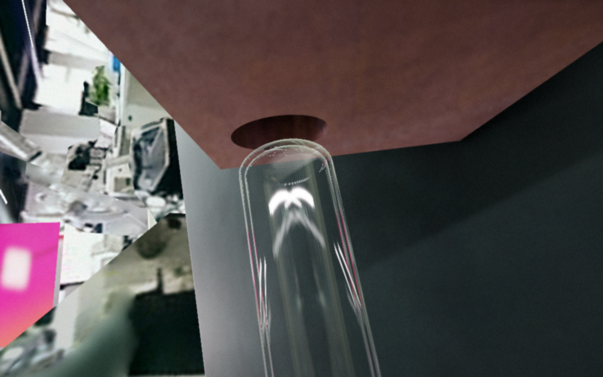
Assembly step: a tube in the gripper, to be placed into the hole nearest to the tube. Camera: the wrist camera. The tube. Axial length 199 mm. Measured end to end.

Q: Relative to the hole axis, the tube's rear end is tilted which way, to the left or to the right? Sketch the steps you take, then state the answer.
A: Leading end at (281, 145)
30 mm back along its center line: (307, 285)
If it were straight, that would be at (298, 285)
The difference has a component of 8.3 px to the right
At about 5.07 px/mm, that's 8.3 / 5.07 = 1.6 mm
Its rear end leans asin(1.6 / 30) = 3° that way, so its leading end points to the left
Answer: right
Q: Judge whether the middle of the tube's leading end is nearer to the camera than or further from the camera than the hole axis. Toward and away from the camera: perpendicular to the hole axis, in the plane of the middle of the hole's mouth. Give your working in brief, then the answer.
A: Leading end at (281, 145), hole at (280, 134)
Gap along the axis ≈ 1.6 mm
Pushed straight in, it lands at (280, 138)
Its miss has a component of 4.0 px further from the camera
Scale that way ≈ 1.76 px/mm
Offset = 4.0 / 1.76 = 2.3 mm
Answer: further
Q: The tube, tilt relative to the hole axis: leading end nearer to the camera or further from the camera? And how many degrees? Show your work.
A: If it were straight, the tube would be seen about 69° from end-on
It's seen about 65° from end-on
Its rear end leans 69 - 65 = 4° nearer to the camera, so its leading end points further from the camera
Answer: further, 4°
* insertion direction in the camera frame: [-0.13, -0.97, 0.21]
